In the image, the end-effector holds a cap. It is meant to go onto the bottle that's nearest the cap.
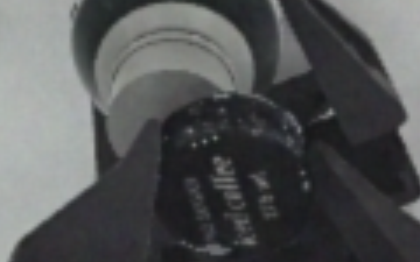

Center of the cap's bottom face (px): (227, 152)
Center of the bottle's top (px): (171, 127)
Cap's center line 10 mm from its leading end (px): (230, 178)
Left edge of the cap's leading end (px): (152, 152)
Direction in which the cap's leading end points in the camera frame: [0.06, -0.45, 0.89]
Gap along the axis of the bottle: 4.3 mm
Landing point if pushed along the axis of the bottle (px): (227, 142)
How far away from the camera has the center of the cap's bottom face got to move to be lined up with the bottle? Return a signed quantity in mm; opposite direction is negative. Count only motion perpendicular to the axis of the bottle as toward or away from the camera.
-4.7
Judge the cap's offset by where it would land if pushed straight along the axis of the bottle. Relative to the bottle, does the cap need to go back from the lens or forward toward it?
Forward toward the lens, 4.7 mm.
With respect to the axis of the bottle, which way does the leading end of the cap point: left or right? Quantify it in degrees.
Left, 1 degree
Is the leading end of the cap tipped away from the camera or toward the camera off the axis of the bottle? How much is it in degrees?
Toward, 2 degrees
